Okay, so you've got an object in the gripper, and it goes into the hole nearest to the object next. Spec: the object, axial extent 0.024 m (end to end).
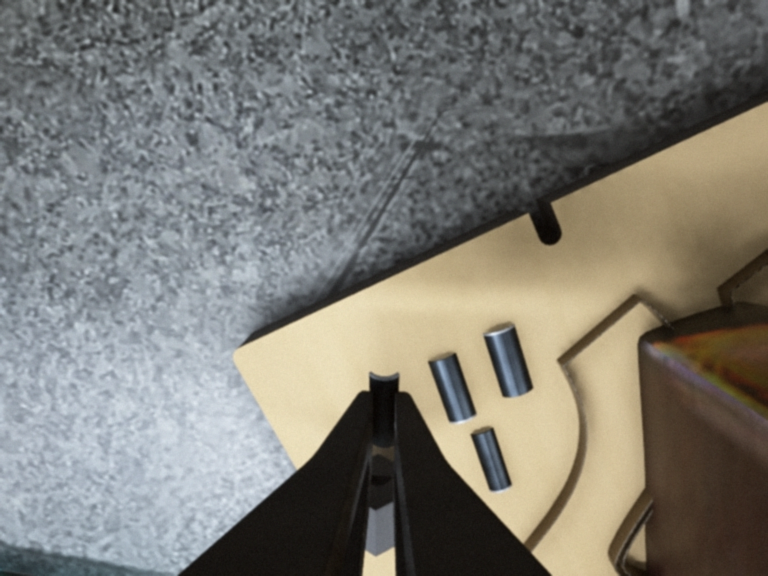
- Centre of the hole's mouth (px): (376, 480)
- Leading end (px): (383, 444)
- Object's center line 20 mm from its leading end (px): (384, 387)
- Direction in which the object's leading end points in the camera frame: [0.00, 0.82, 0.57]
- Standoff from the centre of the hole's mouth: 8.3 mm
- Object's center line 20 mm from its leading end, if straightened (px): (384, 387)
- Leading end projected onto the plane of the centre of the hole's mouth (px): (383, 465)
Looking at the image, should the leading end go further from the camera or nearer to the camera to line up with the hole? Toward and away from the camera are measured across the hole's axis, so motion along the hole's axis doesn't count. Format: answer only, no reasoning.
Nearer
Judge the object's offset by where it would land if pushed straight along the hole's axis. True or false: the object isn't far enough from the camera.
False
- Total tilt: 1°
